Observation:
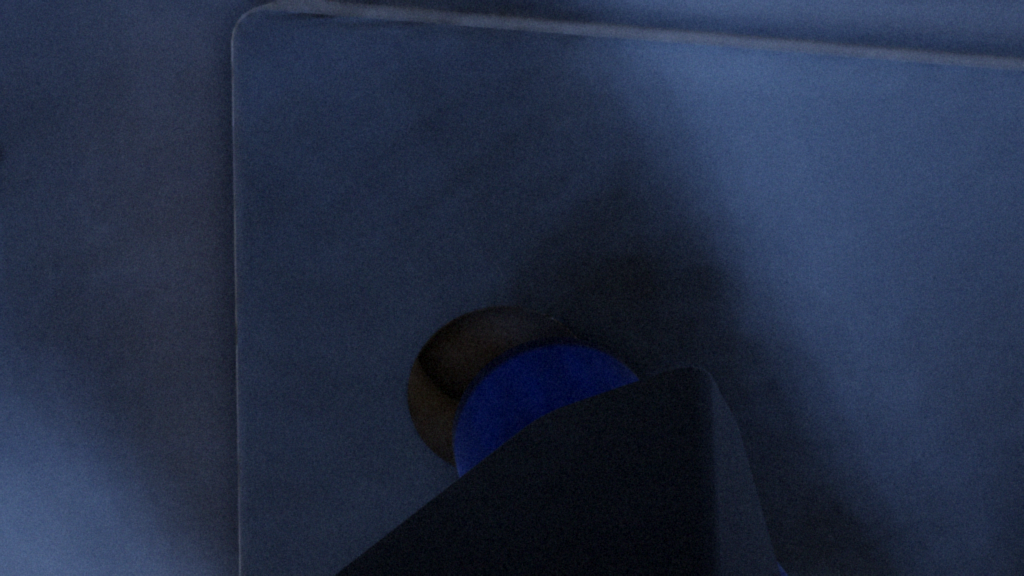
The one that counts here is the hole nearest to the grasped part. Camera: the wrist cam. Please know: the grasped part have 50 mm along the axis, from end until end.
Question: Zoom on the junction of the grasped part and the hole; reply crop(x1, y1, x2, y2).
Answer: crop(320, 146, 750, 576)
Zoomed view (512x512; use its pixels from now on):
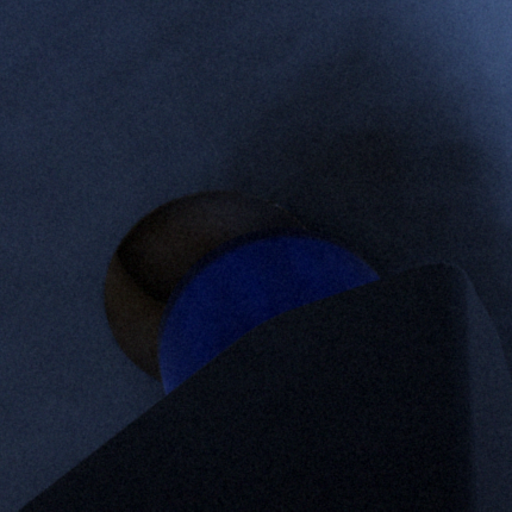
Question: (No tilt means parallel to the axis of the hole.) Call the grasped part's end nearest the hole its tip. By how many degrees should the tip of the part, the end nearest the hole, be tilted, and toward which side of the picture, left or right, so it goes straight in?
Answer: 7° to the right
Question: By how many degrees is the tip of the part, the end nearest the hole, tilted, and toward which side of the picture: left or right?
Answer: 7° to the left
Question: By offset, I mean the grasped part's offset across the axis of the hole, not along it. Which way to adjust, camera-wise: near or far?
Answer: Far.
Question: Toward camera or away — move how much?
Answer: 0.7 mm away from the camera.
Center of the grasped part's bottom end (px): x=274, y=336
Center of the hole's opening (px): x=217, y=296
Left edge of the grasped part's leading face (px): x=157, y=361
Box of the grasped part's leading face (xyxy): [156, 224, 388, 441]
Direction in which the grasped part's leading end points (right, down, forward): [-0.17, -0.30, 0.94]
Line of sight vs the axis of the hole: 26 degrees
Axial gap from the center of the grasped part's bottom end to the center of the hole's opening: 8.7 mm
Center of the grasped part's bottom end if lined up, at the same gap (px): x=223, y=353
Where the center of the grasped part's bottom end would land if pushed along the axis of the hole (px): x=263, y=281
